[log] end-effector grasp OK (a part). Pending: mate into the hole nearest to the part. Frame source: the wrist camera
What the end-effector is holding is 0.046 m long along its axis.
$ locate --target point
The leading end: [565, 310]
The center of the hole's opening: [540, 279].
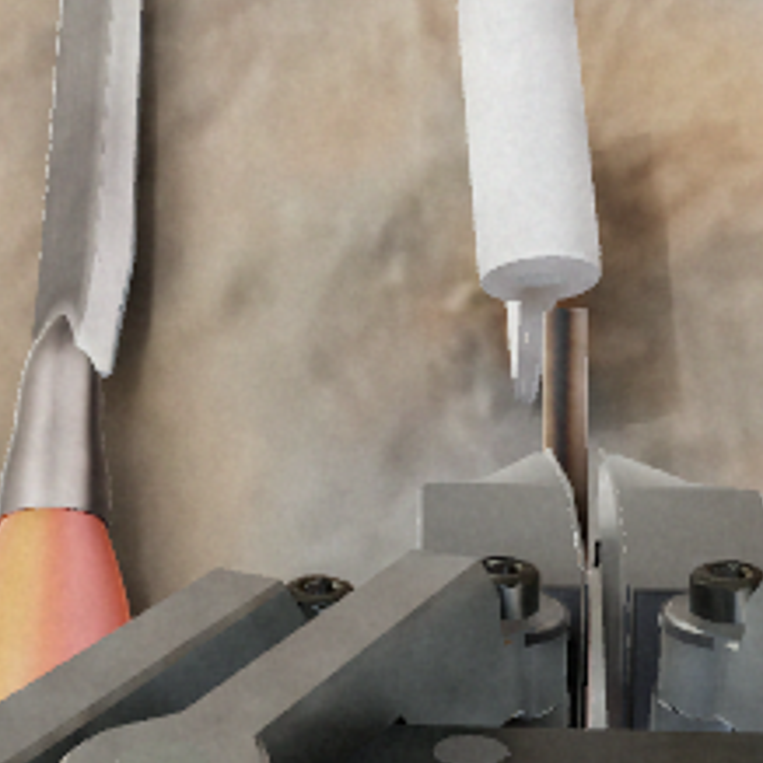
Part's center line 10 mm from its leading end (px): [566, 404]

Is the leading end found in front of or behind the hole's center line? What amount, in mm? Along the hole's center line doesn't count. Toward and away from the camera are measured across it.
0.2 mm behind
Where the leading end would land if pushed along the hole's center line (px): [561, 278]

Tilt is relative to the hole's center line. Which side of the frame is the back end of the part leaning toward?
Left

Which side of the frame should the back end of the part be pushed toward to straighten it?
Right
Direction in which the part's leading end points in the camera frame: [0.02, -0.88, 0.48]
